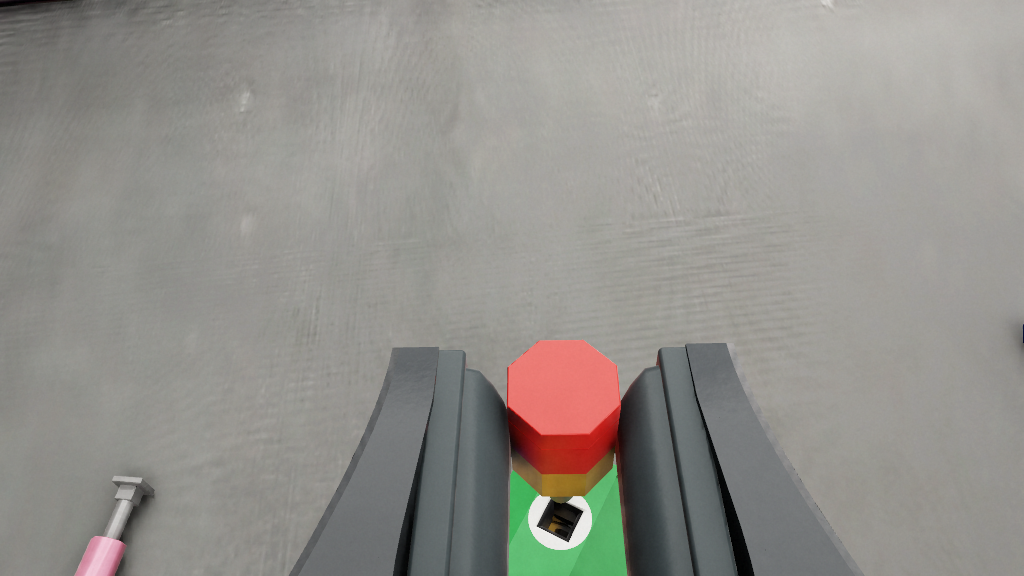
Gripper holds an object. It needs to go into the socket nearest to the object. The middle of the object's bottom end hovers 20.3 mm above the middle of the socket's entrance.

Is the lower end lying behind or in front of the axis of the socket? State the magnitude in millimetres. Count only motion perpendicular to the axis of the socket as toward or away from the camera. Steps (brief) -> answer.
Lower end at (560, 494), socket at (560, 518)
Gap along the axis ≈ 20.3 mm
Pushed straight in, it lands at (561, 535)
Its miss has a component of 17.1 px toward the viewer
Scale that way ≈ 4.82 px/mm
Offset = 17.1 / 4.82 = 3.5 mm
Answer: 3.5 mm in front
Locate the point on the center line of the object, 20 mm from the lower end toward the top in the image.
(561, 441)
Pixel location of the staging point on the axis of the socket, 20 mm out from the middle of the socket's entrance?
(559, 476)
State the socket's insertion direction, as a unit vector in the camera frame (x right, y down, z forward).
[0.06, 0.62, 0.78]
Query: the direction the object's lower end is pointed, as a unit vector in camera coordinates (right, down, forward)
[0.04, 0.63, 0.77]
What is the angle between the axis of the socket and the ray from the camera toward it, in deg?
21
